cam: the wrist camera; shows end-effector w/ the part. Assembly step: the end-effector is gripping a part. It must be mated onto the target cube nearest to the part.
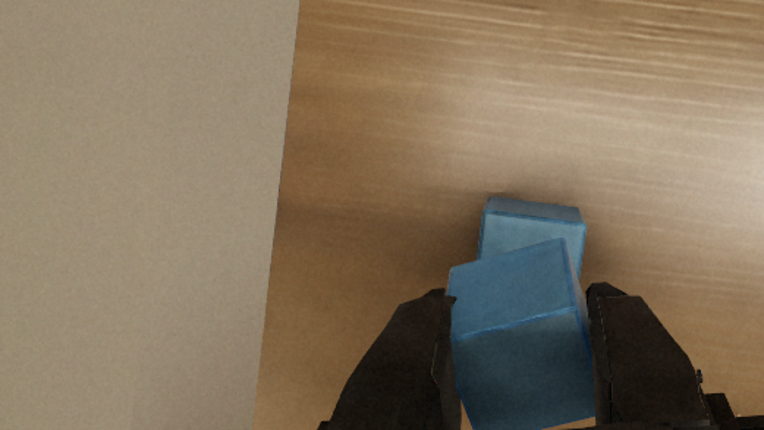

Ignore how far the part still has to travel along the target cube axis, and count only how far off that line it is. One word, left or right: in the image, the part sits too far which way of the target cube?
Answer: left
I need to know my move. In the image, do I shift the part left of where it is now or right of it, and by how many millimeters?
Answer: Right of it, 1.6 mm
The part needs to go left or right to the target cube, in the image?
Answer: Right
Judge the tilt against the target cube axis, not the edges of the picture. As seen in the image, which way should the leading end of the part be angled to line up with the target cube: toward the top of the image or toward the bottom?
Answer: bottom
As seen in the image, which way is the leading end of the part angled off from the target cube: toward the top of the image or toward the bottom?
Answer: top
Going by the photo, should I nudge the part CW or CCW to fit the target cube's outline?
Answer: Nudge it 23° CW.
